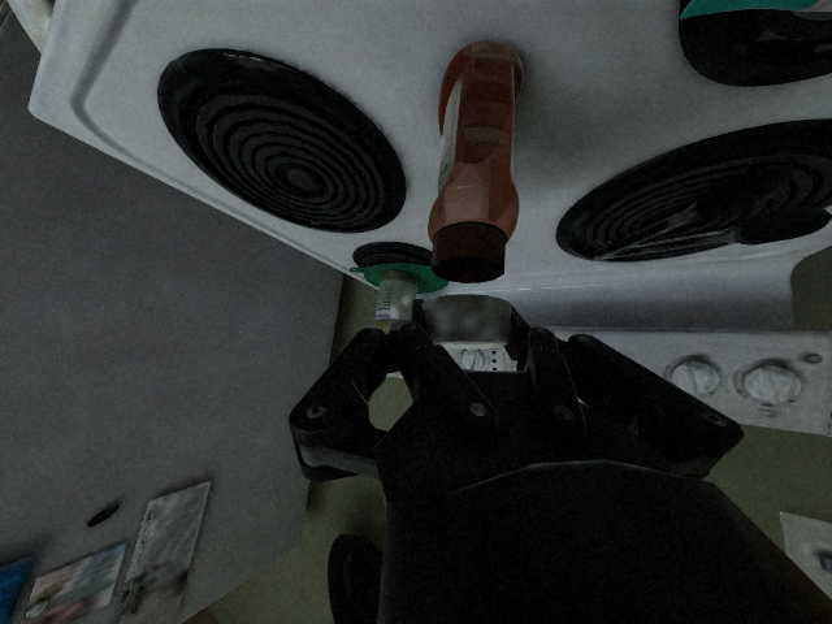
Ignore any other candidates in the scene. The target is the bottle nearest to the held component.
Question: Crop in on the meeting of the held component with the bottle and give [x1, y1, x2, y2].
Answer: [390, 240, 530, 380]
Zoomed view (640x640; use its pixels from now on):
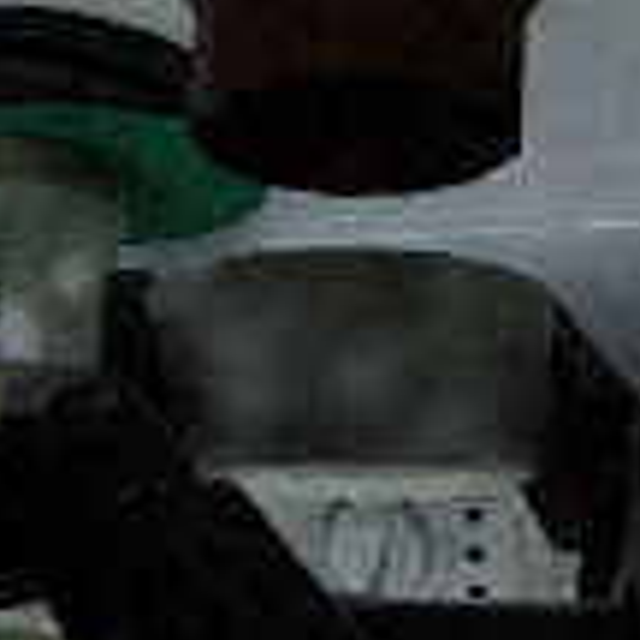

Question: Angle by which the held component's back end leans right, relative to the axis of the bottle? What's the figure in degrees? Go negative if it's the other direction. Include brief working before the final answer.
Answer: Leading end at (340, 306)
20 mm back along its center line: (340, 452)
If it were straight, that would be at (331, 452)
The difference has a component of 9.3 px right
At about 7.65 px/mm, that's 9.3 / 7.65 = 1.2 mm
Its back end leans asin(1.2 / 20) = 3° that way, so its leading end points left
Answer: 3
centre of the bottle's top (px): (351, 143)
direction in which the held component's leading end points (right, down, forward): [0.05, -0.97, 0.23]
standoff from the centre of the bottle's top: 24.8 mm
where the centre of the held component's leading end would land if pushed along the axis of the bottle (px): (351, 135)
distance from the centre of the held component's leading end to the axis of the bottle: 3.0 mm
